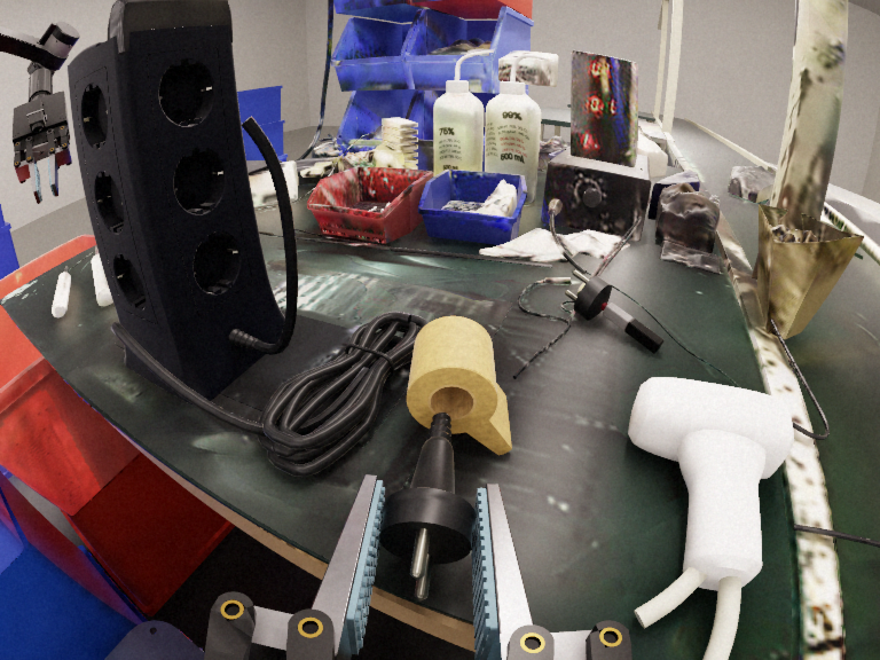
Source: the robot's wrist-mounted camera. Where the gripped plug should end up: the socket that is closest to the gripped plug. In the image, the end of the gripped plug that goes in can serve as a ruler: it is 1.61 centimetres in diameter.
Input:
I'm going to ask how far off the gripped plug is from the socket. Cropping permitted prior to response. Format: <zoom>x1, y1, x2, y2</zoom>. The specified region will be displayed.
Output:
<zoom>350, 380, 530, 560</zoom>
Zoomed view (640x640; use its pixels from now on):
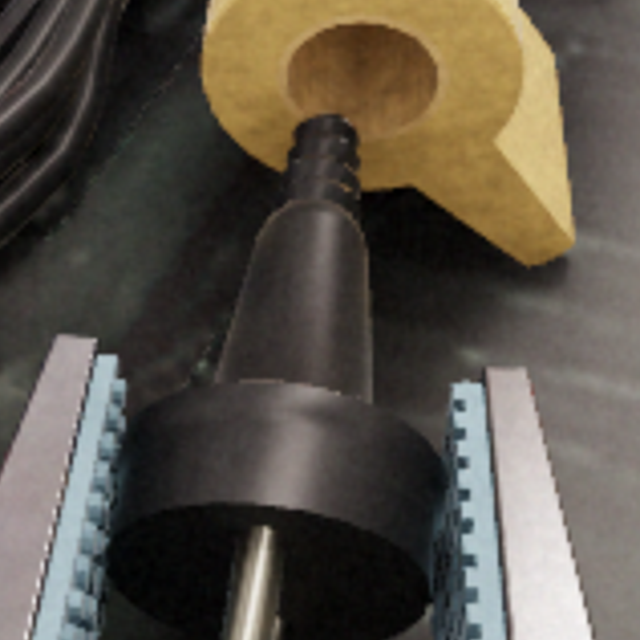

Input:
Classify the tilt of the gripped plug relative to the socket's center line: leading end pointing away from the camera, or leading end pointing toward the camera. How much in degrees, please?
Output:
Toward, 1 degree

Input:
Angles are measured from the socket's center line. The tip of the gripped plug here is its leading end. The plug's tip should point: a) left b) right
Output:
a

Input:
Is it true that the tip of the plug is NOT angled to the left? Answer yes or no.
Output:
yes

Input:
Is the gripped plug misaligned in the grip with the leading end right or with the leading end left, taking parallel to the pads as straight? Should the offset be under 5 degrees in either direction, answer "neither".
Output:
neither

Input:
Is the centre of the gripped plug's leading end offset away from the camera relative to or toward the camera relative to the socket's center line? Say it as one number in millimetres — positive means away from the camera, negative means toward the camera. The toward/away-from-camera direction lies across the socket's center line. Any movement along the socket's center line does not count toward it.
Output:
5.7

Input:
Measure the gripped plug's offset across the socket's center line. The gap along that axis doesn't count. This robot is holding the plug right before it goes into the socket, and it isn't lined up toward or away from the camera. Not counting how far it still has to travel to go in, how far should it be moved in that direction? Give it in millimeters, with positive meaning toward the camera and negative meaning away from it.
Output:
+5.7 mm

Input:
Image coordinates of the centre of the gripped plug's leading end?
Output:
(328, 122)

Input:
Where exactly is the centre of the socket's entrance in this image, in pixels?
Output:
(362, 80)

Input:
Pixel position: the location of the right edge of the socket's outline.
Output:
(438, 82)

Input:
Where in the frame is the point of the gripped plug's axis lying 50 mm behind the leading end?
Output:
(283, 460)

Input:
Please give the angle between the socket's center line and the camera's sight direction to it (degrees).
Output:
43 degrees

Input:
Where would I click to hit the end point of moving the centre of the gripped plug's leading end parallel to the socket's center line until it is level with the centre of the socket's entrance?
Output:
(328, 111)
